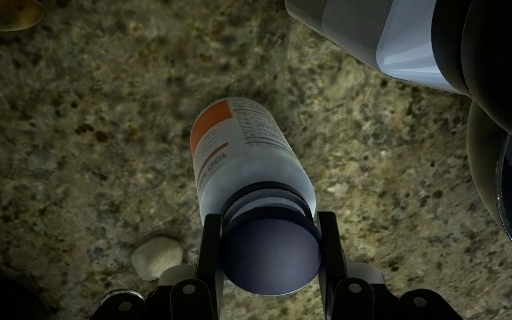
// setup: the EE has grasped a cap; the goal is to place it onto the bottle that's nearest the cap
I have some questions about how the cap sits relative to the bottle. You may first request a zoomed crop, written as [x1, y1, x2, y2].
[180, 150, 350, 320]
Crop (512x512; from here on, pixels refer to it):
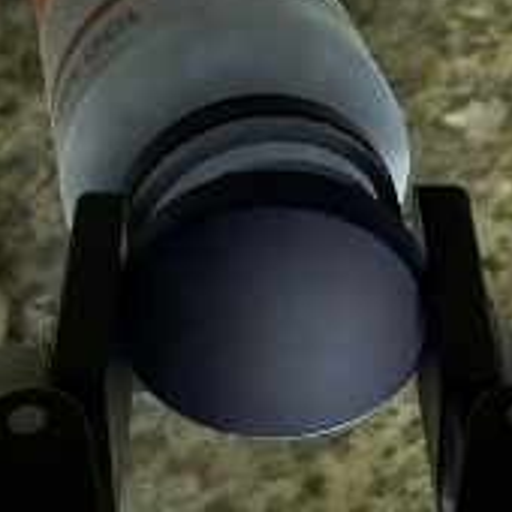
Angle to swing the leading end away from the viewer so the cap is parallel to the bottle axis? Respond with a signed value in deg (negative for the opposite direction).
1
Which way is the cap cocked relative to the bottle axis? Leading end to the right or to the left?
Right
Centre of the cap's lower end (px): (273, 293)
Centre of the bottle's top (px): (270, 270)
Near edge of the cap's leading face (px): (230, 172)
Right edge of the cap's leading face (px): (424, 261)
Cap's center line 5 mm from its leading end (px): (274, 320)
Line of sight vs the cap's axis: 40°
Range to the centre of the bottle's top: 18.8 cm
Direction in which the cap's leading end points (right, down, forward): [0.01, -0.50, 0.86]
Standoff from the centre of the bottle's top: 0.4 cm
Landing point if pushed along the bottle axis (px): (266, 272)
